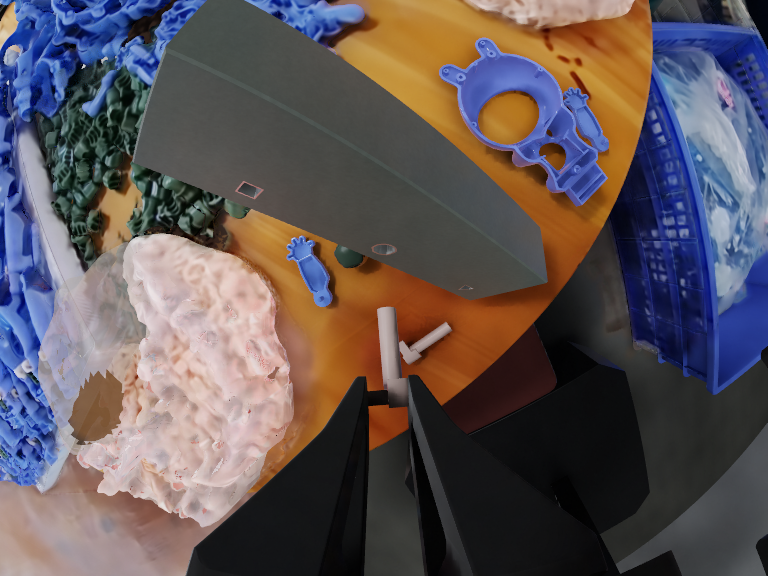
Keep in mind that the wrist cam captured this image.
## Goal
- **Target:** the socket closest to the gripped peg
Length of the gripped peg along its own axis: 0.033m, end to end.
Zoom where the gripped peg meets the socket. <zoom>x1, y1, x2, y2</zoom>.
<zoom>300, 210, 520, 430</zoom>
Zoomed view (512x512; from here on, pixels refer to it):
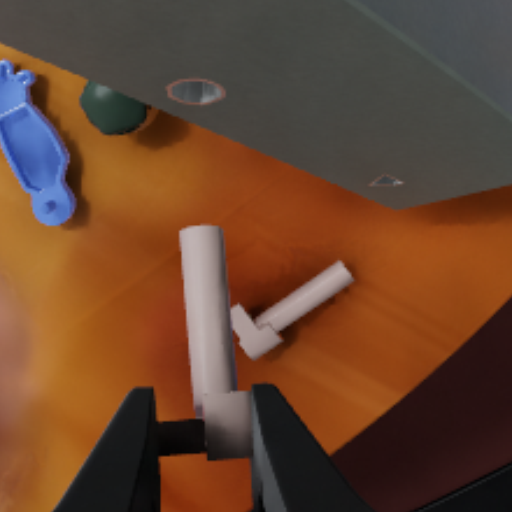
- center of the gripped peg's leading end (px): [201, 231]
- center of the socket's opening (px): [195, 92]
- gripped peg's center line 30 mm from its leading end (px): [218, 441]
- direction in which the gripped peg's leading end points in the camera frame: [-0.08, -0.95, 0.32]
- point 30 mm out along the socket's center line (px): [185, 280]
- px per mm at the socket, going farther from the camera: 2.7
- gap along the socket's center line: 0.0231 m
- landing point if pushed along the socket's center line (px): [208, 86]
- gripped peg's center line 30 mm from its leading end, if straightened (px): [190, 441]
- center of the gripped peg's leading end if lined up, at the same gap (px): [187, 234]
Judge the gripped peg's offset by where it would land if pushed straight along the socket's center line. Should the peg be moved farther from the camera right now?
Yes
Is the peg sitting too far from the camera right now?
No
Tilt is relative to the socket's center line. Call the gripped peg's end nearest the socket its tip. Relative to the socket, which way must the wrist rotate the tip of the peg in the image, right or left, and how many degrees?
Right, 7 degrees
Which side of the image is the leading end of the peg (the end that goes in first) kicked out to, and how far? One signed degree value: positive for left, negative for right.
7°
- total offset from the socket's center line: 0.0031 m
